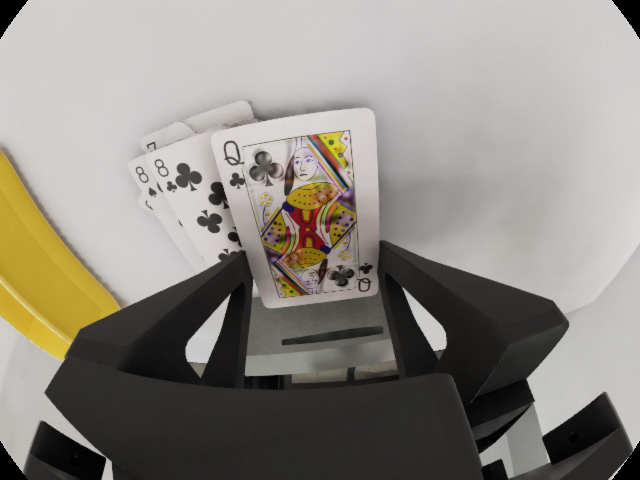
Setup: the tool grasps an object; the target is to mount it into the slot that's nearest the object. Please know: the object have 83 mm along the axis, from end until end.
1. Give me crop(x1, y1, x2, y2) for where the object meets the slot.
crop(130, 30, 500, 400)
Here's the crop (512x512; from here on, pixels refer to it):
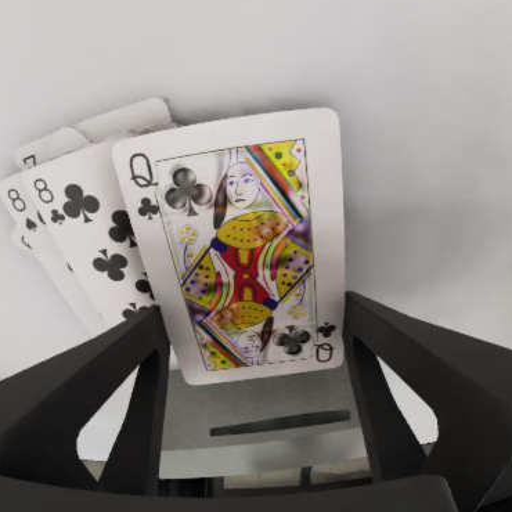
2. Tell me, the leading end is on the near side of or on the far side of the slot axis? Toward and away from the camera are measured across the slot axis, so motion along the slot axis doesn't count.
Far side
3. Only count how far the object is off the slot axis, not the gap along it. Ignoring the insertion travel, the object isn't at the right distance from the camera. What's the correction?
Bring it closer to the camera.
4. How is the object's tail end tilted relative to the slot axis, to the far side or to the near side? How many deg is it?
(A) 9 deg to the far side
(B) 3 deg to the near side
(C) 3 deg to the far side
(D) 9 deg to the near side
A
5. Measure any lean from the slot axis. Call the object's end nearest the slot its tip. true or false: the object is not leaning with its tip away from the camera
true
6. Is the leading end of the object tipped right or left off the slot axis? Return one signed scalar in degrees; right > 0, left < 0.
-4
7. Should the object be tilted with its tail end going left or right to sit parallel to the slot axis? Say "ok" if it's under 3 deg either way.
Left
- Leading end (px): [264, 377]
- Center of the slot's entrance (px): [279, 423]
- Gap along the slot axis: 34.2 mm
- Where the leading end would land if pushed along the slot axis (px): [277, 419]
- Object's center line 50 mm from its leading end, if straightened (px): [231, 266]
